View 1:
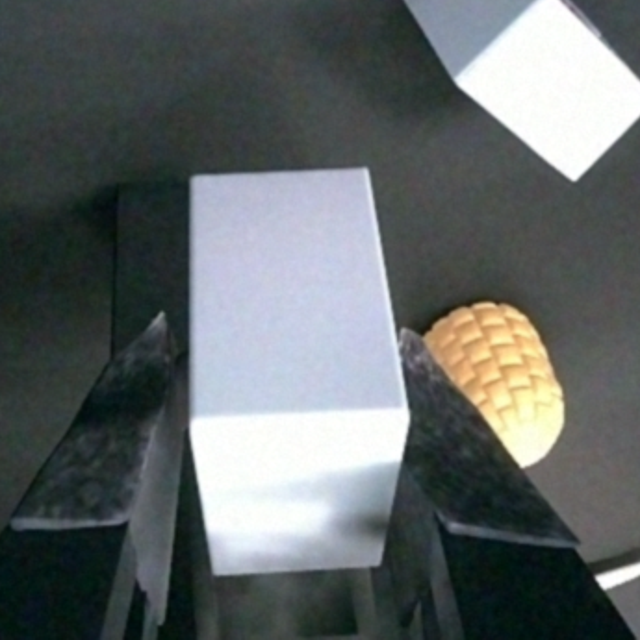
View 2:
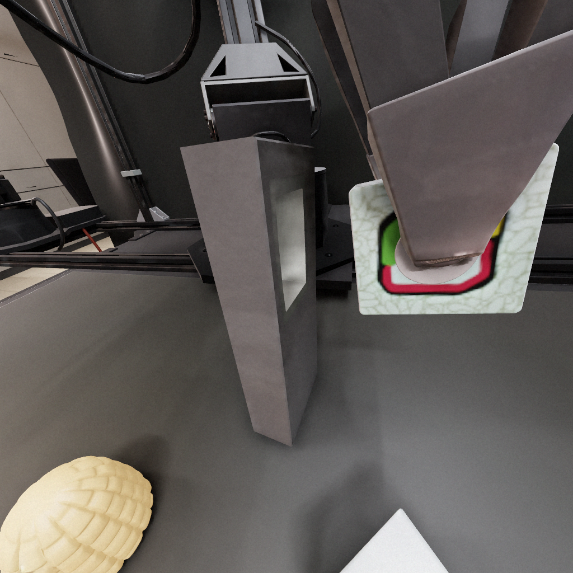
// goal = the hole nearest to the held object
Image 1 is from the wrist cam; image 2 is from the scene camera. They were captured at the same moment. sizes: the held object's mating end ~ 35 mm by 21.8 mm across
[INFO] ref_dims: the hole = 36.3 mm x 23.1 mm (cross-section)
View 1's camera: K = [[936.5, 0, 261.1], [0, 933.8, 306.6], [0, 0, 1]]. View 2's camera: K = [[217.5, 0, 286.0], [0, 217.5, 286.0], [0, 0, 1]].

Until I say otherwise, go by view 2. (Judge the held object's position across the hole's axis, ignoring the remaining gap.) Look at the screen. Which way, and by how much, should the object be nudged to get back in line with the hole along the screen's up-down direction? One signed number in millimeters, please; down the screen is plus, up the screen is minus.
+2 mm
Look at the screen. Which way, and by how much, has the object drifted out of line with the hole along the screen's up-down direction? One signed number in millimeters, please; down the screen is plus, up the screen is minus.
-2 mm
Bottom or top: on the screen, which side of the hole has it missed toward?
top
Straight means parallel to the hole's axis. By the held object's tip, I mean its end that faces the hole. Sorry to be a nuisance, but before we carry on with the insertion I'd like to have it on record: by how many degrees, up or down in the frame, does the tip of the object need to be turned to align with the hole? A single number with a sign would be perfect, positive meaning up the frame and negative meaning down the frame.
+10.2°
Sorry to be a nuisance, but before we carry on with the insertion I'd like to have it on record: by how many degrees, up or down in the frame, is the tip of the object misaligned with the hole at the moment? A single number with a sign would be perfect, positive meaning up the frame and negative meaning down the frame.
-10.2°
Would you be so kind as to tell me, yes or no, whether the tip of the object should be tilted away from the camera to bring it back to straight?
Yes
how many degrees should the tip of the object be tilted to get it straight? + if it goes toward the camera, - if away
-1.6°
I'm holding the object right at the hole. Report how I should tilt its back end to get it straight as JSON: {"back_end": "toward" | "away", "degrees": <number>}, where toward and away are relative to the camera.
{"back_end": "toward", "degrees": 1.6}
